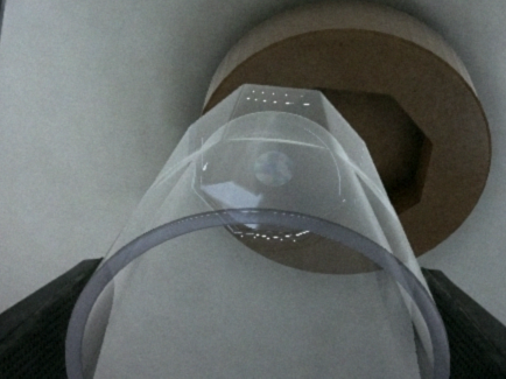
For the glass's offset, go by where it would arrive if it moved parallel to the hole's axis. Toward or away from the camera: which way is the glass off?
Toward the camera

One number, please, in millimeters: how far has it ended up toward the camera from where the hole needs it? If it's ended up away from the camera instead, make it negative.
+7.5 mm

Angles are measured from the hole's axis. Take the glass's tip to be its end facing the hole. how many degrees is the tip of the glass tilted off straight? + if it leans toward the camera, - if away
-7°

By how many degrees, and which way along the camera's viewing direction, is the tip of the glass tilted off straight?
7° away from the camera

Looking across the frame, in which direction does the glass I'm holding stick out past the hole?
To the left.

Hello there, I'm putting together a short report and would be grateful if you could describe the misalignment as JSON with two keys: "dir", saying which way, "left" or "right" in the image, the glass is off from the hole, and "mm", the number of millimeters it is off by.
{"dir": "left", "mm": 18.6}
